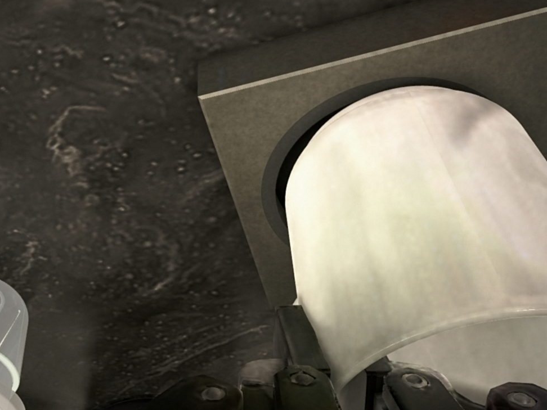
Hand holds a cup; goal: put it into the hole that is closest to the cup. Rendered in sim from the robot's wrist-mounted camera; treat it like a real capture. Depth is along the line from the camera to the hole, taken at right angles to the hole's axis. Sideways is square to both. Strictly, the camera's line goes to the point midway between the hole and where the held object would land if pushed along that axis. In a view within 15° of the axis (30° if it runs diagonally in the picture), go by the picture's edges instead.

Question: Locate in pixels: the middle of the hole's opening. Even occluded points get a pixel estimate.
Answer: [385, 186]
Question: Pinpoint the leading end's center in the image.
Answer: [396, 170]
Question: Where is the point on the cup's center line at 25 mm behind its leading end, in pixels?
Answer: [415, 221]
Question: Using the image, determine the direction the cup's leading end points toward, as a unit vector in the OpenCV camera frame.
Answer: [0.02, -0.67, 0.74]
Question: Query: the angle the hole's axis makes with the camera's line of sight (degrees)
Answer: 43
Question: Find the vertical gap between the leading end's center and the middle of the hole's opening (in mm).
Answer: 3.0
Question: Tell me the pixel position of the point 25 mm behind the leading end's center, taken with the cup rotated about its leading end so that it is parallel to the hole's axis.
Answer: [415, 221]
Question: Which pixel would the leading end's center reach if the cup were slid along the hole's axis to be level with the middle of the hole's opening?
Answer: [394, 164]
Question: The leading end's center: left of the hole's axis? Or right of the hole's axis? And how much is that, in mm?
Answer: 5.2 mm right
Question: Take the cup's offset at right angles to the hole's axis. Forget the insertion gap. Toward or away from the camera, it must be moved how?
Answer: Away from the camera
